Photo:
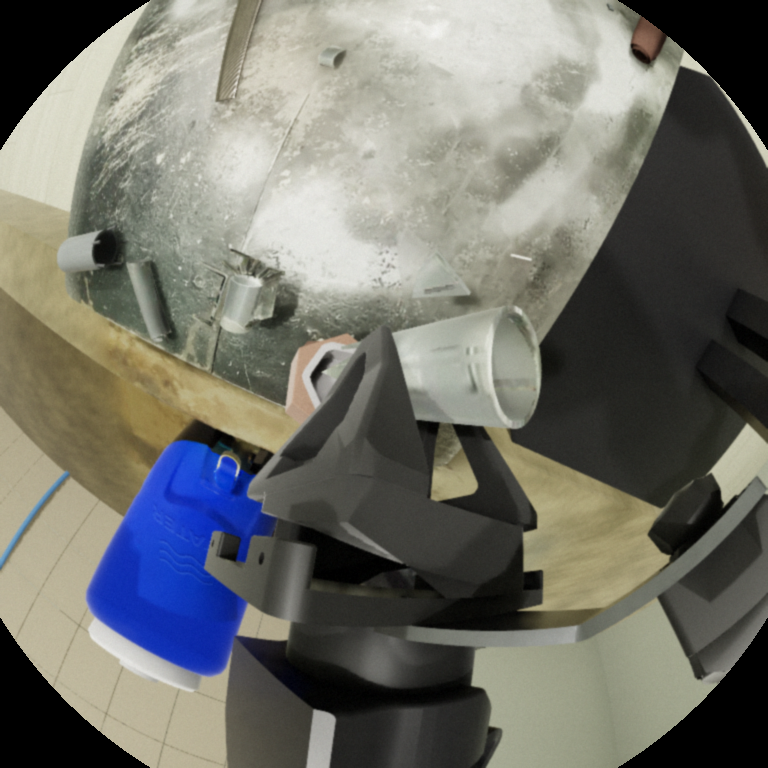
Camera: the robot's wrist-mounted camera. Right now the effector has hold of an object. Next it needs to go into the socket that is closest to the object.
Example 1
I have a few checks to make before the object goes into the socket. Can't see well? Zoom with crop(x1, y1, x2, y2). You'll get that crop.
crop(270, 170, 580, 480)
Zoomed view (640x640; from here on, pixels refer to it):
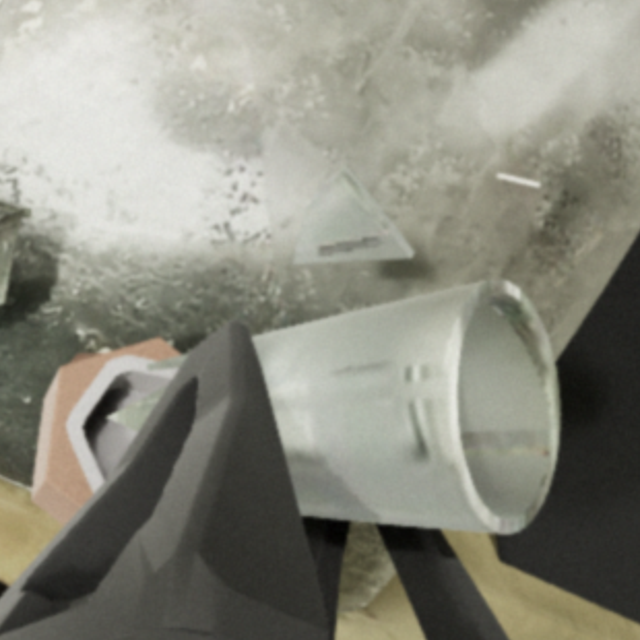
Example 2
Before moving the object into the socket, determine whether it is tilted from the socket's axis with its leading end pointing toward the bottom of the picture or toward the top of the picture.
up
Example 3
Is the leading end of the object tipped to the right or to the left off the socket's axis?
left
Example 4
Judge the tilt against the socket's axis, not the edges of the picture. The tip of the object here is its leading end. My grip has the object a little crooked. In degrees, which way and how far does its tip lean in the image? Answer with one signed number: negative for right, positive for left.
10°
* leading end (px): [162, 431]
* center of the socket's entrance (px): [152, 439]
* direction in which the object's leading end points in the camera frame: [-0.57, 0.02, 0.82]
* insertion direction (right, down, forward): [-0.44, 0.29, 0.85]
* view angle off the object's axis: 28 deg
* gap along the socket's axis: 8.1 mm
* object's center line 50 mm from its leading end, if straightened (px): [244, 359]
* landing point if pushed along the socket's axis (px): [153, 439]
